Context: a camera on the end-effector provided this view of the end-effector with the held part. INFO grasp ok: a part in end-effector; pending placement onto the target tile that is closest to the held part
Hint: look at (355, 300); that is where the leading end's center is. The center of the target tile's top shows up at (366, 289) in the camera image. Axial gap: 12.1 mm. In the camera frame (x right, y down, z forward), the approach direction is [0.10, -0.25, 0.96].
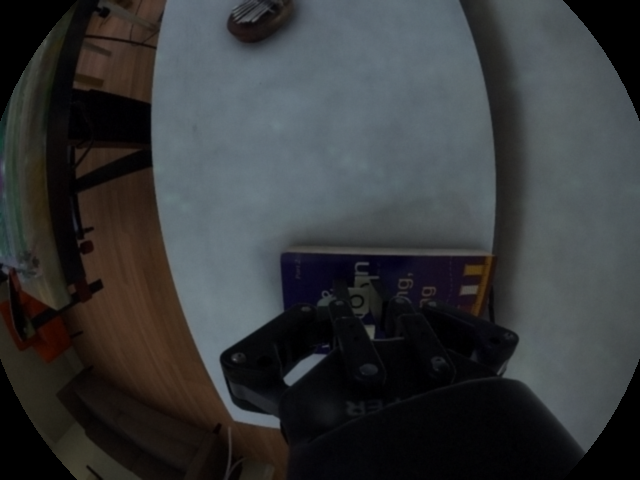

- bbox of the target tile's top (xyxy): [353, 277, 380, 299]
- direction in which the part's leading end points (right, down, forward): [-0.01, 0.03, 1.00]
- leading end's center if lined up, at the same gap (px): (368, 296)
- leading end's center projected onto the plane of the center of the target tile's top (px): (355, 292)
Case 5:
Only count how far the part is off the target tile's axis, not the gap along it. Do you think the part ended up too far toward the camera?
No
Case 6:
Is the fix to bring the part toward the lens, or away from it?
Toward the lens, 2.0 mm.
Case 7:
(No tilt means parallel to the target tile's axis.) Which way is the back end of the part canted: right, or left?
It's canted right.
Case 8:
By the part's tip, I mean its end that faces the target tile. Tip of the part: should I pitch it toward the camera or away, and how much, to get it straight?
Toward, 15°
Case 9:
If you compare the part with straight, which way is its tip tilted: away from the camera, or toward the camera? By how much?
Away from the camera, 15 degrees
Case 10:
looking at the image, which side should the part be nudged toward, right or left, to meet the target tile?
right
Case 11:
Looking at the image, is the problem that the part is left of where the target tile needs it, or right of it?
It's left of it.
